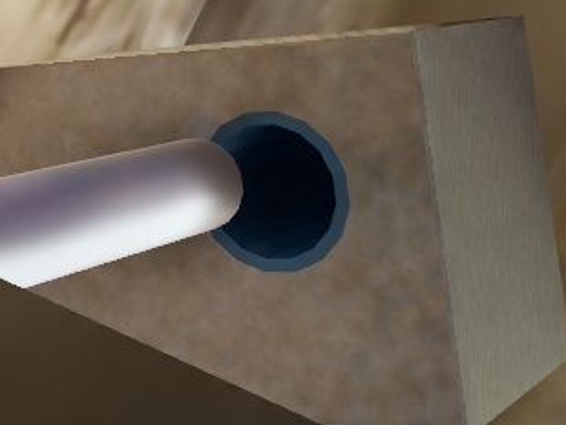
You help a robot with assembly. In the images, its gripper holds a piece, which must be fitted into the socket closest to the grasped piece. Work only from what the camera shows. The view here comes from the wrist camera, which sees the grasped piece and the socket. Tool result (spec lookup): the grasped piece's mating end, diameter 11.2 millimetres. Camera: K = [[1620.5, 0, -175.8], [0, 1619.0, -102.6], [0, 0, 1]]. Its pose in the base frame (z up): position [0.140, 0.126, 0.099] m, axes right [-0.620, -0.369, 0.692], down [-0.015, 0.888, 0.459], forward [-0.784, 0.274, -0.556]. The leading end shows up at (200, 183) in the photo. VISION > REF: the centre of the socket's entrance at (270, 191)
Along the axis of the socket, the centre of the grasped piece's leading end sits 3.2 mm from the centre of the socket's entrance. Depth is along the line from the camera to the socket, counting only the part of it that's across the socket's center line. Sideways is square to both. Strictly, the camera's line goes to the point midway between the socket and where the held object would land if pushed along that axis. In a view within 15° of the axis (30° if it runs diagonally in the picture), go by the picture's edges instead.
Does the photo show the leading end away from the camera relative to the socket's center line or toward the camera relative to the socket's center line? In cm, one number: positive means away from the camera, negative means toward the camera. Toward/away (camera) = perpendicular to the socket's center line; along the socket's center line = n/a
0.7
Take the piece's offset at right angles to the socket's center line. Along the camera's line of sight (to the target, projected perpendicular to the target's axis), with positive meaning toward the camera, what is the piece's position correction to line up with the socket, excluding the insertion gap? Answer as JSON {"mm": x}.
{"mm": 7}
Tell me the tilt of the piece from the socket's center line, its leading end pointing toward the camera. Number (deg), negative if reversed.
0
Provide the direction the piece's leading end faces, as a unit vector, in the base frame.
[-1.00, 0.00, 0.01]
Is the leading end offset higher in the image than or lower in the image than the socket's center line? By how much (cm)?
higher, 0.3 cm
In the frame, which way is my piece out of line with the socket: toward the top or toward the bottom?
top
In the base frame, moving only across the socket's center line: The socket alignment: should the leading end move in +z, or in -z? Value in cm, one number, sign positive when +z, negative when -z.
0.7
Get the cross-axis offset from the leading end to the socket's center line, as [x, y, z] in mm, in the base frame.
[0.0, -3.1, 7.1]
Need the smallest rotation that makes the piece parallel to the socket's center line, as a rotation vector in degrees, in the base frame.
[0, -1, 0]
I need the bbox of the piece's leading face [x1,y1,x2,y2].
[159, 138, 242, 229]
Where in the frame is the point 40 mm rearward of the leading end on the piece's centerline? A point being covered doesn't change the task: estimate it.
(30, 227)
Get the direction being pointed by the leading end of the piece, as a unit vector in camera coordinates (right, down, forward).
[0.63, 0.02, 0.78]
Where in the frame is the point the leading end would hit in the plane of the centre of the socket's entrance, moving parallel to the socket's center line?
(211, 180)
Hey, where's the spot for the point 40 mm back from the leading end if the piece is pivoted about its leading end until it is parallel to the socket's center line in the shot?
(33, 230)
